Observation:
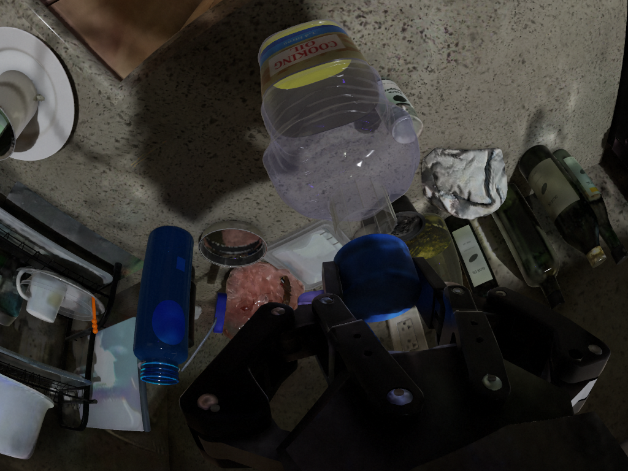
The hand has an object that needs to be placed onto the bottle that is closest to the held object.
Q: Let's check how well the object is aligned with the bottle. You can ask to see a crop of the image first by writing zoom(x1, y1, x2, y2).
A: zoom(270, 210, 460, 400)
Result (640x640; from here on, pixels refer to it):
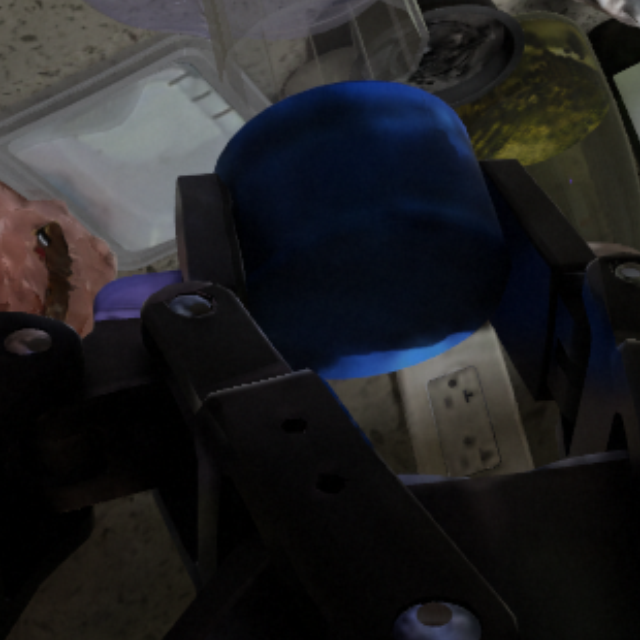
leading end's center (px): (340, 169)
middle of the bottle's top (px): (325, 62)
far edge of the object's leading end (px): (360, 241)
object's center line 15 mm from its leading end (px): (358, 245)
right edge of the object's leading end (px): (467, 134)
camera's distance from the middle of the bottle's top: 18.2 cm
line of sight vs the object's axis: 52°
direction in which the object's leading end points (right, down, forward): [-0.07, -0.71, 0.70]
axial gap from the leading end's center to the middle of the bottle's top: 20.5 mm
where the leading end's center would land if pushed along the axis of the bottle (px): (312, 66)
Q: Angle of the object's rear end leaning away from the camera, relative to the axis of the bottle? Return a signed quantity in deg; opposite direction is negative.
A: -9
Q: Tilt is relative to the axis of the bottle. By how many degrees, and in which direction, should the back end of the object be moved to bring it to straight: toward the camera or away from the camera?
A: 9°, away from the camera
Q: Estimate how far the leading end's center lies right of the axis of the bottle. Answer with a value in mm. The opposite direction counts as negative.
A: -2.4
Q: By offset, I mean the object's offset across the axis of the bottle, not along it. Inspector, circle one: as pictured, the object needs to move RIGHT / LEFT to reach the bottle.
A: Right
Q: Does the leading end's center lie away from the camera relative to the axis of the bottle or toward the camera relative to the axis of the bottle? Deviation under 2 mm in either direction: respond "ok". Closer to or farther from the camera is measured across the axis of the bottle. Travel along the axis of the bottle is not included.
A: ok
